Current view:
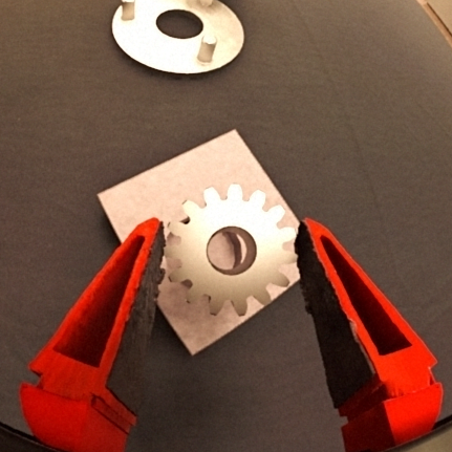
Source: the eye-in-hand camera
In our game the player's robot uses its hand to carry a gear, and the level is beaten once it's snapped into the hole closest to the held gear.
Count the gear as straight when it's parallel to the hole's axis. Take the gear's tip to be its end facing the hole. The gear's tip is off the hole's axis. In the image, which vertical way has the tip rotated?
Up
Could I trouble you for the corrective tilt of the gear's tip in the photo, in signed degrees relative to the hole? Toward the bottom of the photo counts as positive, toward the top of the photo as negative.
+7.1°
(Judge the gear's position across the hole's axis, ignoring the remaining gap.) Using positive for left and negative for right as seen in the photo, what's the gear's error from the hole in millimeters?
+1 mm
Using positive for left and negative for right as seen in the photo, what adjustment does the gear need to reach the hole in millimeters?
-1 mm
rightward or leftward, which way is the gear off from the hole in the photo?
leftward
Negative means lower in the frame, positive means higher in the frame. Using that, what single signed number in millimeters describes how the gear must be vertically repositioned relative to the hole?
+6 mm
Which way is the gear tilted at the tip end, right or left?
Right
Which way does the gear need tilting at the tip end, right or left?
Left
